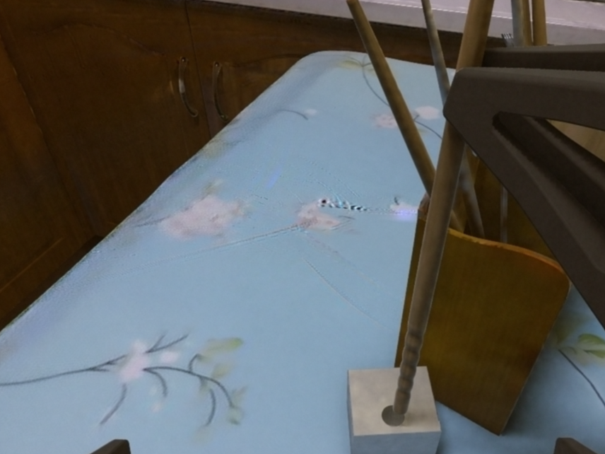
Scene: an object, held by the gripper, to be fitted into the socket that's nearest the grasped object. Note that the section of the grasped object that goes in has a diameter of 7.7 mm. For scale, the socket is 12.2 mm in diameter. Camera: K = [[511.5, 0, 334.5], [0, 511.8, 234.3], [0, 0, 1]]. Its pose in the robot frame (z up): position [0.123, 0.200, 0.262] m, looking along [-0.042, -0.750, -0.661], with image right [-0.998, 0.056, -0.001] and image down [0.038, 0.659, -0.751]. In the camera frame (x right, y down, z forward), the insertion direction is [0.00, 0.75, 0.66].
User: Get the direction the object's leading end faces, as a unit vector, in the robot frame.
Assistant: [0.02, -0.01, -1.00]
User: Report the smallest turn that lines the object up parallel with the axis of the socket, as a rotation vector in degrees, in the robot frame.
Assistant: [1, 1, 0]
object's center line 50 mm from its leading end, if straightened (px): [409, 350]
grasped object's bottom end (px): [400, 409]
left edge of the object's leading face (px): [392, 407]
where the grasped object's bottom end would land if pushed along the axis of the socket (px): [398, 421]
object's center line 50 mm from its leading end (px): [411, 350]
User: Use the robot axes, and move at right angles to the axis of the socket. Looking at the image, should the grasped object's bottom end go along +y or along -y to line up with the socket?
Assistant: -y
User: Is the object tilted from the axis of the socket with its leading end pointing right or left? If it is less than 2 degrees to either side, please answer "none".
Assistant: none
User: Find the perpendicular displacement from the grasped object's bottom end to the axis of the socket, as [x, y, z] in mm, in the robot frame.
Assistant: [2.2, -3.2, 0.0]
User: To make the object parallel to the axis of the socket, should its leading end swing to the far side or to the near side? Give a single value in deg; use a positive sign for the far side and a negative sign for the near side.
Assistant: 0
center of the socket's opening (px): [393, 415]
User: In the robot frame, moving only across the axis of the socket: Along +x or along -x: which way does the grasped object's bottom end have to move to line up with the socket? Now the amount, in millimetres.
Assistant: +x, 2.2 mm
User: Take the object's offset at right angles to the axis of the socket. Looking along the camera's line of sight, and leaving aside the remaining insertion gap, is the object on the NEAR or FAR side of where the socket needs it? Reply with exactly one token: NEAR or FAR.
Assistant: NEAR
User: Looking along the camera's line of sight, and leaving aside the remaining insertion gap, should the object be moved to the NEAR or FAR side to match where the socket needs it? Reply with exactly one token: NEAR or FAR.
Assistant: FAR
